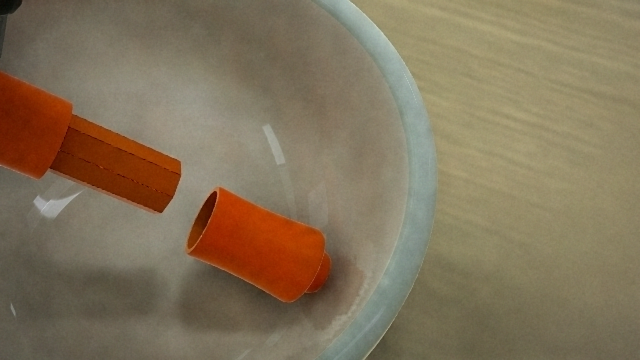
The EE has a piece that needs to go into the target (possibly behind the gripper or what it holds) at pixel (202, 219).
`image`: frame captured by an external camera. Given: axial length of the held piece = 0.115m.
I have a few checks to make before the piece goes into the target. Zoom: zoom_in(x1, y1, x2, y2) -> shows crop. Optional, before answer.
zoom_in(0, 20, 330, 350)
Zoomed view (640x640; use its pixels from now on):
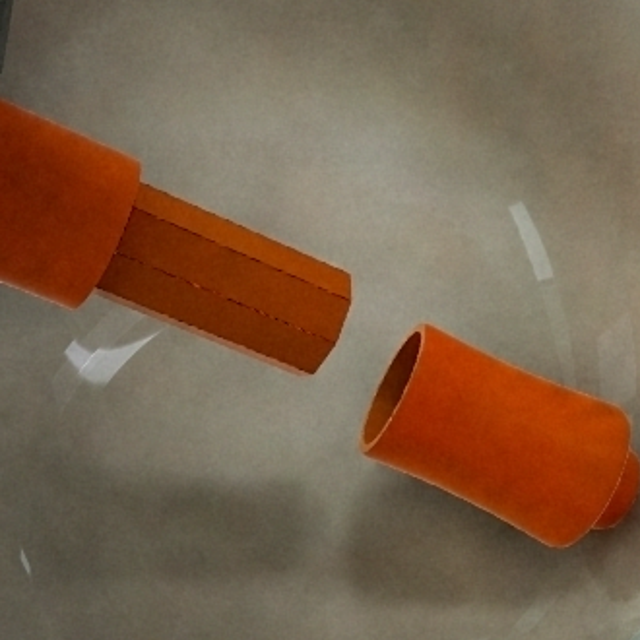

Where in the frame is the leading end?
(323,324)

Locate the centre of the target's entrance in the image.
(392,387)

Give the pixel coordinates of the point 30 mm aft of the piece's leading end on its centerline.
(78,222)

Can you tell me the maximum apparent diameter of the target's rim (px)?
124 px

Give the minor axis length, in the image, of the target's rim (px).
24 px

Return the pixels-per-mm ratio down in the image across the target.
8.4

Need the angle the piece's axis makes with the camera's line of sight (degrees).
71.2 degrees

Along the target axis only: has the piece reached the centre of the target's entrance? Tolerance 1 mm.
No

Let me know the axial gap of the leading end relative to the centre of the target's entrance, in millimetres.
11 mm

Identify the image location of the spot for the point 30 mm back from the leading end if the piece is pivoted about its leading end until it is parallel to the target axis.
(78,210)

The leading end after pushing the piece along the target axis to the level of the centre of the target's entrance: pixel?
(410,365)

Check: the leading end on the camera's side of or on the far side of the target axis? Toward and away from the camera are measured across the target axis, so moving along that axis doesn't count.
Camera's side

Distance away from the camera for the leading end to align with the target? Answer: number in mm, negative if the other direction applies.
4

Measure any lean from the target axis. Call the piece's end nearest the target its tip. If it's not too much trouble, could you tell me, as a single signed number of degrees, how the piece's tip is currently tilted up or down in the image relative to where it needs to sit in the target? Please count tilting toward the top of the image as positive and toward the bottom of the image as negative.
+2.4°

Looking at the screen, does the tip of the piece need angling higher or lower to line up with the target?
Lower

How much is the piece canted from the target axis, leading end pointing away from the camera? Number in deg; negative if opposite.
10.5
